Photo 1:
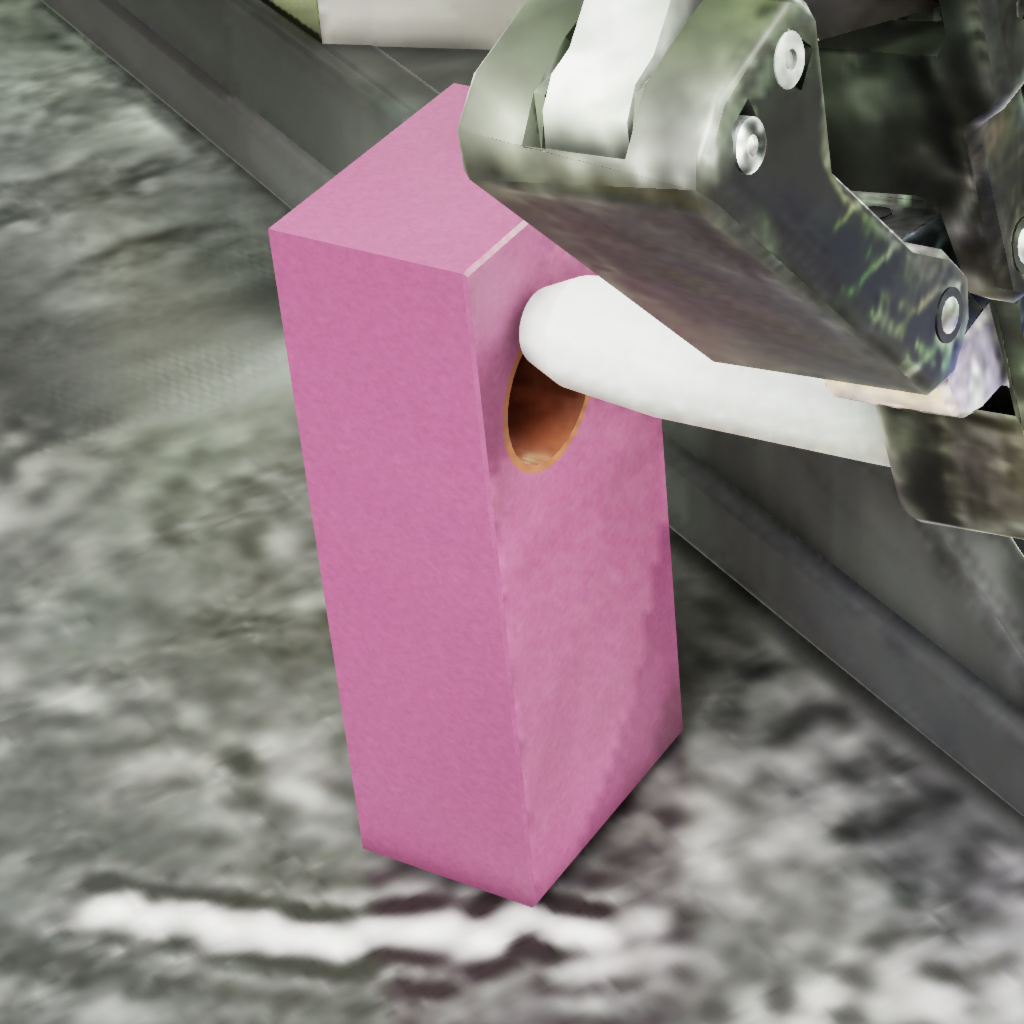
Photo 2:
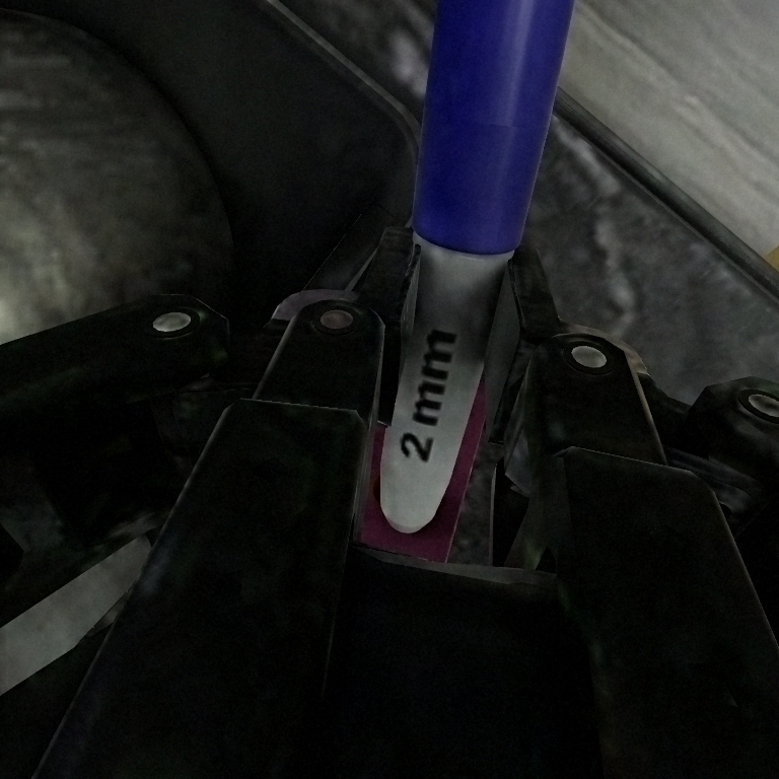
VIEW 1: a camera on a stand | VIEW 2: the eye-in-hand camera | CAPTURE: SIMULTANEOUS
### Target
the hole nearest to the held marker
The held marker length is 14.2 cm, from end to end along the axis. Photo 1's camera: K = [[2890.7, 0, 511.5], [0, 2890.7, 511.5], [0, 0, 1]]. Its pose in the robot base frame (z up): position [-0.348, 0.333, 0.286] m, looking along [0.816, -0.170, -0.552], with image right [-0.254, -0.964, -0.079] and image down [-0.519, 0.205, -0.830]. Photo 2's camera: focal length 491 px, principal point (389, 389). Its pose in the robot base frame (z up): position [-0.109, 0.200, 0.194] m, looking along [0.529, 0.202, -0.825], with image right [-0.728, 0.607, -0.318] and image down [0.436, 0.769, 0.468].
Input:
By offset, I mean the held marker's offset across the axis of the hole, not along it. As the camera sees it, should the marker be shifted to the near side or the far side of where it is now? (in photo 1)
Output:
the far side
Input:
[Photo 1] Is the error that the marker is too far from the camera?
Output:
No
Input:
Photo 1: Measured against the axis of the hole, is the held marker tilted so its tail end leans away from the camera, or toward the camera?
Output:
toward
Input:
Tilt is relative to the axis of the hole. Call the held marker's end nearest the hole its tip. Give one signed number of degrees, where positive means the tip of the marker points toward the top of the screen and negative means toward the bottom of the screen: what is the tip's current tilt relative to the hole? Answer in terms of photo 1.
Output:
-3
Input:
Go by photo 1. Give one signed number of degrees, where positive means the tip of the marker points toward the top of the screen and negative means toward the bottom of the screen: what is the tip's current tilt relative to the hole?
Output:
-3
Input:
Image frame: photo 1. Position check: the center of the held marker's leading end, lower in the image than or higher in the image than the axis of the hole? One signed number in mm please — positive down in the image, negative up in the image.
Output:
-8
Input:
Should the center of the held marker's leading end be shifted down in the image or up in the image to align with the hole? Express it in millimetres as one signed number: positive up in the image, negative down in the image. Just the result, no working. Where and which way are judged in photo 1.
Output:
-8
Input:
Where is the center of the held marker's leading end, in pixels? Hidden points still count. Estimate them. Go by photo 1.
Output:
(539, 325)
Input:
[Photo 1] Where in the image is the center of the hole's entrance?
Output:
(549, 389)
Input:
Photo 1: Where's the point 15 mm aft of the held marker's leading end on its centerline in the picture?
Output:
(634, 341)
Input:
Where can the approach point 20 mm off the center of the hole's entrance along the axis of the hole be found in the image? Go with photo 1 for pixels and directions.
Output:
(678, 422)
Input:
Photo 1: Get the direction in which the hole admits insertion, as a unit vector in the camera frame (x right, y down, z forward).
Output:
[-0.85, -0.23, 0.47]
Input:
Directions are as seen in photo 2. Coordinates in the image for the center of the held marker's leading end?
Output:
(405, 519)
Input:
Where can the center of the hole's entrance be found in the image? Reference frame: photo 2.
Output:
(407, 492)
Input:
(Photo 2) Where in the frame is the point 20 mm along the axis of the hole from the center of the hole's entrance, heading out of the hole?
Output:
(416, 441)
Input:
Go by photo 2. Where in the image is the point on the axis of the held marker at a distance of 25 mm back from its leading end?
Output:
(417, 456)
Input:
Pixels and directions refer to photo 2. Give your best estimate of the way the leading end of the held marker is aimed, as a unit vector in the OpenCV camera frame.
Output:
[-0.11, 0.80, 0.59]
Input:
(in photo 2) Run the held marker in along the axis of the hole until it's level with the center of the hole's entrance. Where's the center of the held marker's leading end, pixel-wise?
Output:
(404, 521)
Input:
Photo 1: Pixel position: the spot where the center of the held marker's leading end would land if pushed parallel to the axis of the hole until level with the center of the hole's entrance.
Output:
(532, 323)
